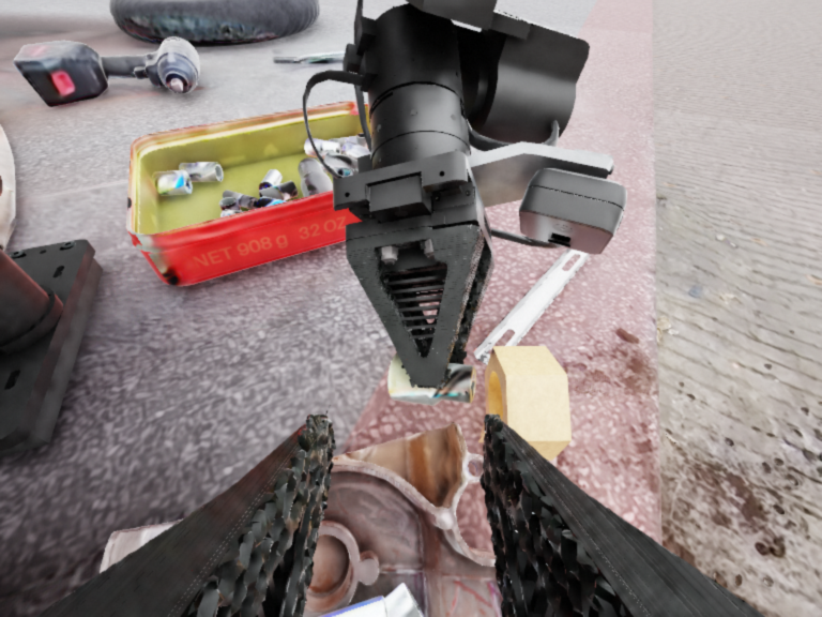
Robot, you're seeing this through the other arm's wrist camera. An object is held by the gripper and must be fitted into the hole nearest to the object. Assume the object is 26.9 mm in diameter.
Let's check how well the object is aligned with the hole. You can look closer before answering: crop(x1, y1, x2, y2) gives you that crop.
crop(360, 300, 520, 460)
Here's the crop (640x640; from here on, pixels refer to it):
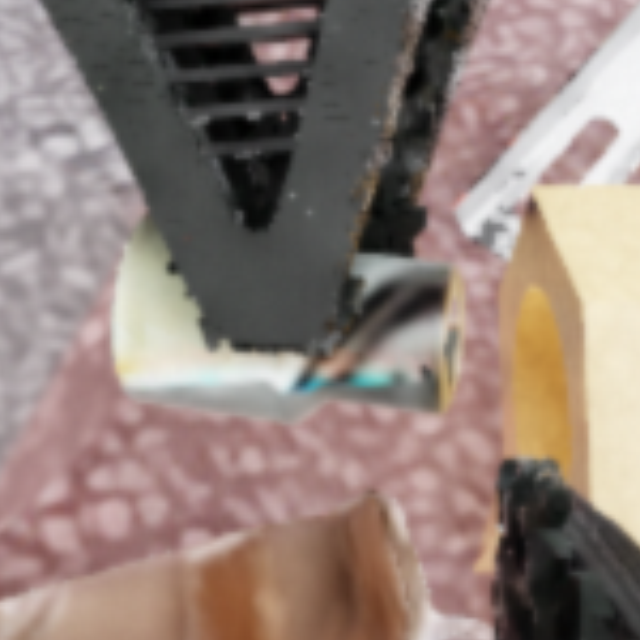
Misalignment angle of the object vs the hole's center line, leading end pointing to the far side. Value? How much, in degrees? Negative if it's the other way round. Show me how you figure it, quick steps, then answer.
If it were straight, the object would be seen about 80° from end-on
It's seen about 99° from end-on
Its rear end leans 99 - 80 = 19° to the far side, so its leading end points to the near side
Answer: -19
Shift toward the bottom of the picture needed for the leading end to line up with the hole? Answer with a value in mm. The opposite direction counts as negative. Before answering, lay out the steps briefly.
Leading end at [452, 339], hole at [539, 409]
Gap along the axis ≈ 11.0 mm
Pushed straight in, it lands at [536, 338]
Its miss has a component of 71.4 px toward the top of the picture
Scale that way ≈ 7.98 px/mm
Offset = 71.4 / 7.98 = 8.9 mm
Answer: 8.9
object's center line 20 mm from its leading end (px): [304, 320]
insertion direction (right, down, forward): [1.00, 0.00, 0.00]
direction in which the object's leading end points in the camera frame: [0.94, 0.05, -0.33]
